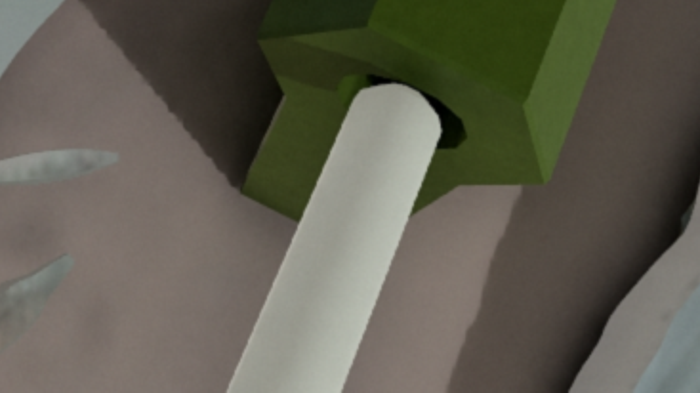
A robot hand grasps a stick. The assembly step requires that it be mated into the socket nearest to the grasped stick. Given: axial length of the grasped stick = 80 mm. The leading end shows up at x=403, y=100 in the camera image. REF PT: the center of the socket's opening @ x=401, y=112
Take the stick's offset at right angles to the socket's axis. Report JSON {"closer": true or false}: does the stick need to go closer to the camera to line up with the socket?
{"closer": false}
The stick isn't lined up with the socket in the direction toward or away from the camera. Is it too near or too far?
Too near
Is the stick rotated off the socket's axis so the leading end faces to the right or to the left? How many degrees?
0.6° left
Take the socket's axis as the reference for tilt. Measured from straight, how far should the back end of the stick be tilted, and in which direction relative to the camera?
10.4°, away from the camera
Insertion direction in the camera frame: [0.40, -0.81, 0.43]
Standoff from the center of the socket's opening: 0.6 mm
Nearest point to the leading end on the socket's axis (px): x=398, y=118
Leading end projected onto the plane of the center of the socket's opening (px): x=406, y=94
